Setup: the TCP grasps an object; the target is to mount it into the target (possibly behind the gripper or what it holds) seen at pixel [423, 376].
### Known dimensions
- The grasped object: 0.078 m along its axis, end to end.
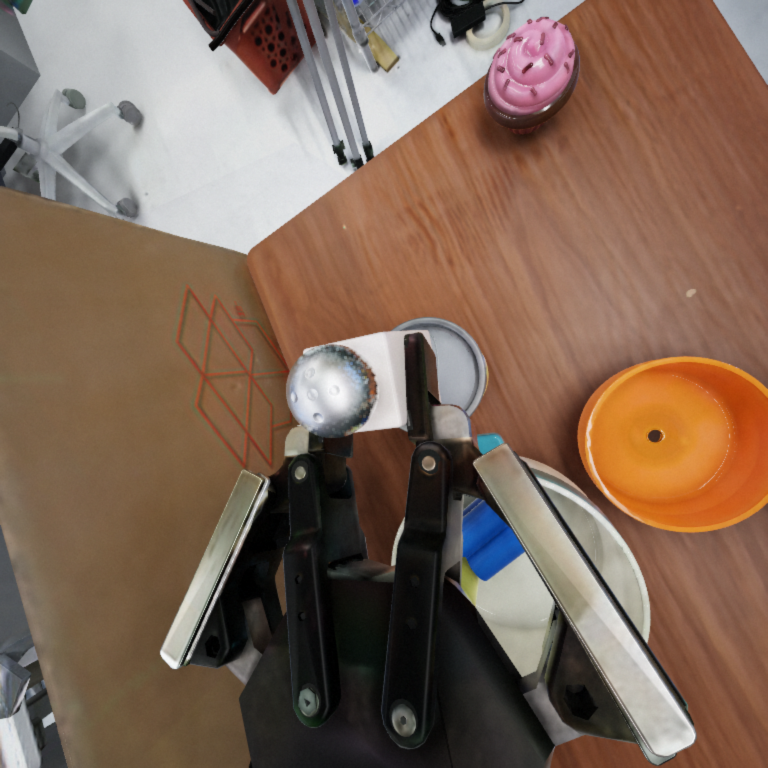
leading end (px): (399, 374)
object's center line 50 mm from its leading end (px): (356, 384)
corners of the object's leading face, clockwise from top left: (358, 345), (429, 329), (442, 406), (371, 416)
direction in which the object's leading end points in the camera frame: [0.32, -0.09, 0.94]
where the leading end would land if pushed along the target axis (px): (417, 374)
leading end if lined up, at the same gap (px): (406, 377)

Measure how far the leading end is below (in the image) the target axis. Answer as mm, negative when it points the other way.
-1.2

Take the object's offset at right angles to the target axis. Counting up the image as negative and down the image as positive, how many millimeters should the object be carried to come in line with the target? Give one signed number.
+1.2 mm

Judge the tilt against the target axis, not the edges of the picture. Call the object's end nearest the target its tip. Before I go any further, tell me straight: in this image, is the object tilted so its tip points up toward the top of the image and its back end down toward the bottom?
Yes

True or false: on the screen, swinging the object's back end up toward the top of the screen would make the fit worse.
False

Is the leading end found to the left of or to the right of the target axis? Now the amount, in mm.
left, 3.8 mm

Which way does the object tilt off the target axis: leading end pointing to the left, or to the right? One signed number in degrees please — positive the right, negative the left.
-1
